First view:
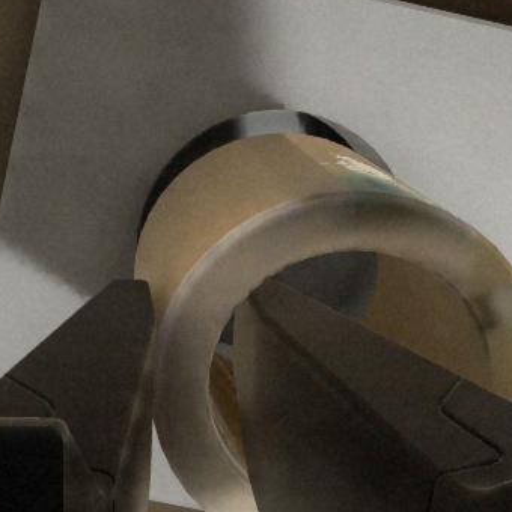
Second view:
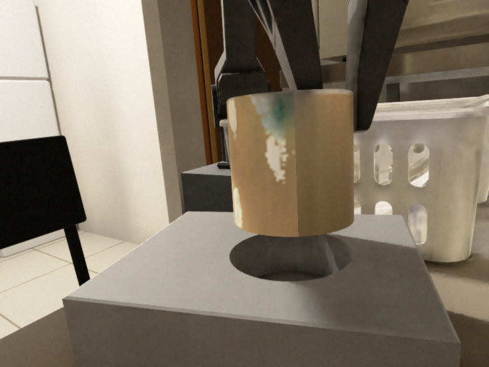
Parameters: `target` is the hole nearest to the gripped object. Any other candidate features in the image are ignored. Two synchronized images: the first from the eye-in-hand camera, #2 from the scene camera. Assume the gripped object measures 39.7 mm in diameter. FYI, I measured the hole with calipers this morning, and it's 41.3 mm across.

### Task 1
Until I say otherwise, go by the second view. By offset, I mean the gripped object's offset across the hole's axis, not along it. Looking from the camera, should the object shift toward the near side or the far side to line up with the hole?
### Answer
Near side
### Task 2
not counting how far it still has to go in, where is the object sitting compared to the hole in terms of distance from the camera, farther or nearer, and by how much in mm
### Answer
farther, 1.6 mm
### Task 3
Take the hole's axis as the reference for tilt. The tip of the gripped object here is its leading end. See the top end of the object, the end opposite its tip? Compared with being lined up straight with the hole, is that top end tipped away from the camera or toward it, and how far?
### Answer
Away from the camera, 3 degrees.
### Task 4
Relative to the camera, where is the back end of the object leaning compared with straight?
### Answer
Away from the camera
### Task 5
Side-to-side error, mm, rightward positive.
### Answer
1.7 mm
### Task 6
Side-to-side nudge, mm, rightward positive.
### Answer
-1.7 mm
